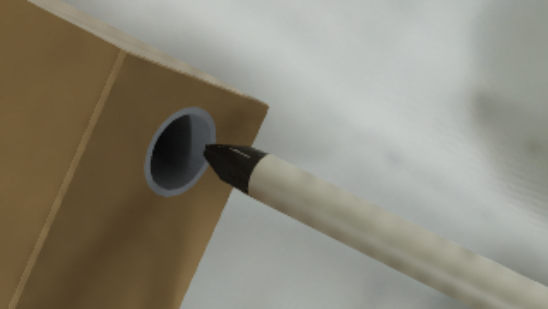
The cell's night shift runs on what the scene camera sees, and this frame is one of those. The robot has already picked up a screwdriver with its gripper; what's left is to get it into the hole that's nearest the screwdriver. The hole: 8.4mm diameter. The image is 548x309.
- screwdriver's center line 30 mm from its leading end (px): (459, 274)

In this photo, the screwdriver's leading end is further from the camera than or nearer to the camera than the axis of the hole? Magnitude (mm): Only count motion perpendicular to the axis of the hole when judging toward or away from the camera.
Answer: further, 1.0 mm

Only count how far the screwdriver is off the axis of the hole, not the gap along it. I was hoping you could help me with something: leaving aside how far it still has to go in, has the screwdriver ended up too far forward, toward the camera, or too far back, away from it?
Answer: back

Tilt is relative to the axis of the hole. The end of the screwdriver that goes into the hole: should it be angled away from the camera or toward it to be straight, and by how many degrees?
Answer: Away from the camera, 11°

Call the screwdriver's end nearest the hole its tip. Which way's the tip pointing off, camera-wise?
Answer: Toward the camera.
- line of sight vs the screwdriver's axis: 62°
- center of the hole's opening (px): (181, 152)
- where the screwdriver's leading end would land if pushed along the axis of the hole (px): (193, 141)
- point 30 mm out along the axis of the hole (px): (403, 275)
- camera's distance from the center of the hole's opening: 14.7 cm
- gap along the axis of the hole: 2.0 mm
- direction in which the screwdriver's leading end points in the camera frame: [-0.82, -0.40, 0.40]
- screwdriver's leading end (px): (207, 149)
